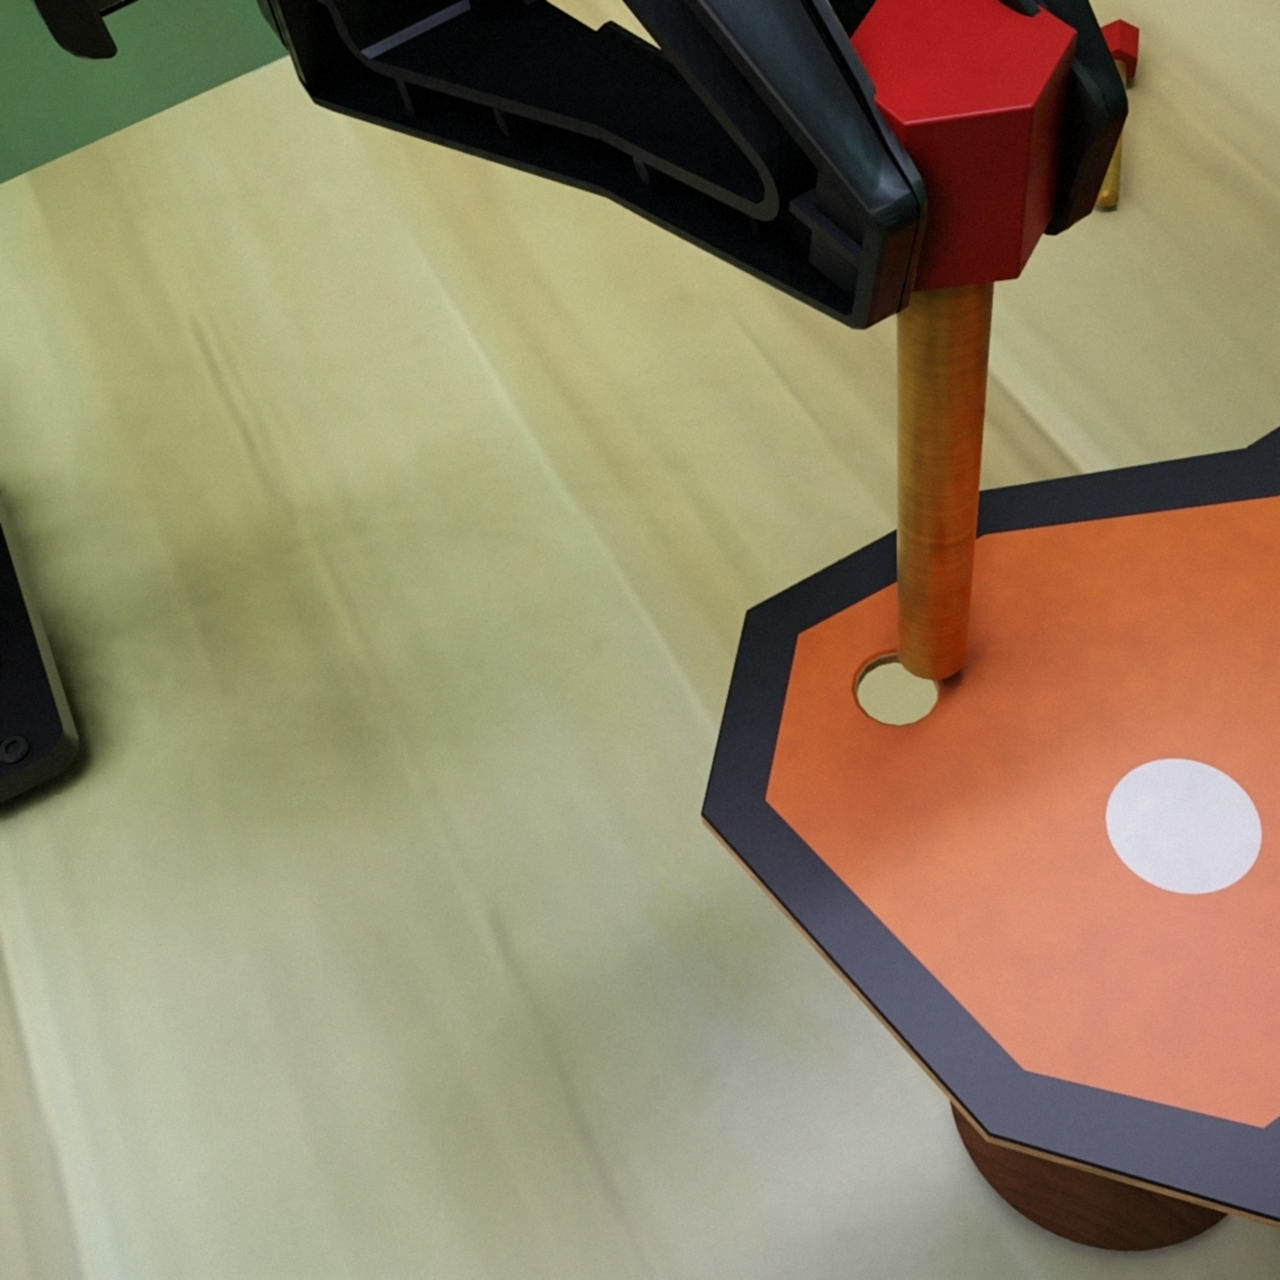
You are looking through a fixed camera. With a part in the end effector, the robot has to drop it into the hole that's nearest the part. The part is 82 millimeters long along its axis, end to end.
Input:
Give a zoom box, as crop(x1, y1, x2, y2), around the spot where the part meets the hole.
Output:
crop(790, 510, 1090, 810)
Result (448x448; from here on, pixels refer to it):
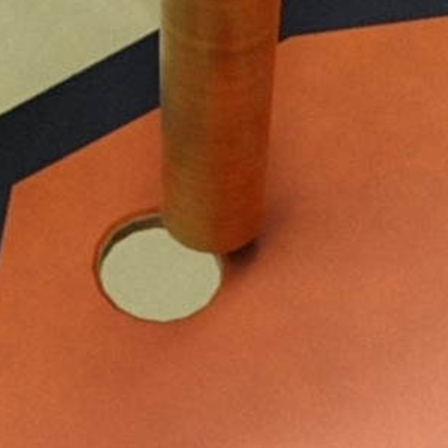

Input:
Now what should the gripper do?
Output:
Move the part 4 mm left and 3 mm towards the camera. Then guide it straight in.
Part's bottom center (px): [211, 219]
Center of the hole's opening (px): [160, 264]
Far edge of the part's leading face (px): [212, 177]
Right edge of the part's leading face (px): [264, 221]
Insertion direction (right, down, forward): [0.14, 0.53, 0.83]
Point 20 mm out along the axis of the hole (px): [162, 122]
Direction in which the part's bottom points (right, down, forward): [0.15, 0.53, 0.83]
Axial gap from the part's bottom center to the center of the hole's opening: 2 mm
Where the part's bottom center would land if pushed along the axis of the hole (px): [211, 235]
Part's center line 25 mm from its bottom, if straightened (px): [221, 30]
